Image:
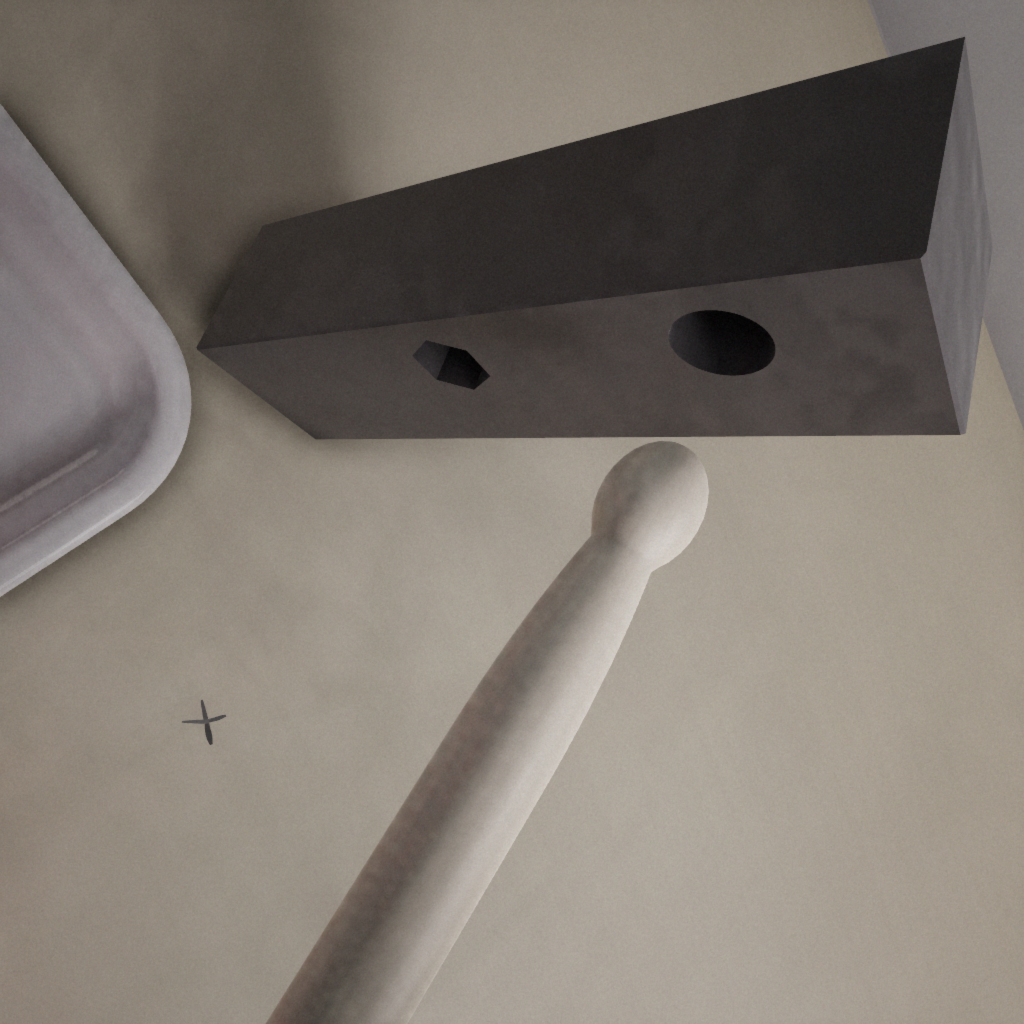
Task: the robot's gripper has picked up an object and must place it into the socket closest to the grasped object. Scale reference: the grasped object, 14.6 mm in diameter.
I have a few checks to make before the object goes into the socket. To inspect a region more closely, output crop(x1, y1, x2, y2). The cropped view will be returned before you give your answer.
crop(430, 190, 1010, 770)
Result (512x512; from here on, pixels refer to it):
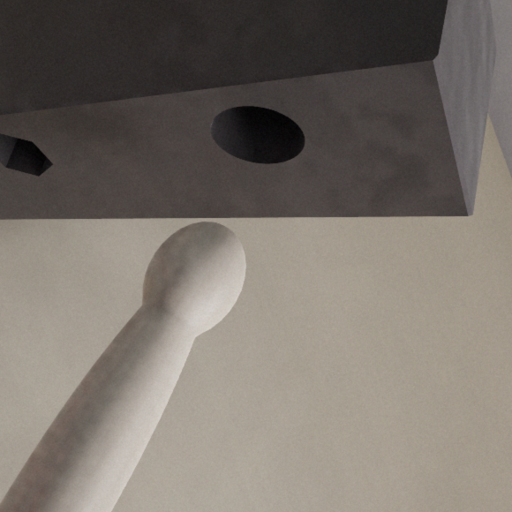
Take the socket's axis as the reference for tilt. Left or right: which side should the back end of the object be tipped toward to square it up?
Right
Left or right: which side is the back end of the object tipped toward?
Left
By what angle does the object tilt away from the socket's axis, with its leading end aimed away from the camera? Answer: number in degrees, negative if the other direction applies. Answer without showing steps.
-4.3
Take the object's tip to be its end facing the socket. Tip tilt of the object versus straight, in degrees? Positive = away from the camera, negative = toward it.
-4.3°
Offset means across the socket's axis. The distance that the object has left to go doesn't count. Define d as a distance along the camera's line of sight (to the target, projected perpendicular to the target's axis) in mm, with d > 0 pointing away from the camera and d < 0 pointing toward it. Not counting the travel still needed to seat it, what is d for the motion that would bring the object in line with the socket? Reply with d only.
-2
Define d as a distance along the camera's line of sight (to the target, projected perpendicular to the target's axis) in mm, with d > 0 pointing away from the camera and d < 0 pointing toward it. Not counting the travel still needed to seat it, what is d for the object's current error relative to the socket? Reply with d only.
2
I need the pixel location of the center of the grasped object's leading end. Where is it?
(224, 228)
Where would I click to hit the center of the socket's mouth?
(256, 136)
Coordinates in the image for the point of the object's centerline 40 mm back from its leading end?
(92, 446)
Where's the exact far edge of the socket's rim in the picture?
(249, 161)
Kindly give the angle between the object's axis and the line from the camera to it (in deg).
67.5°
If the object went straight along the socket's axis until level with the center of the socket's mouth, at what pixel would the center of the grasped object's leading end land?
(248, 143)
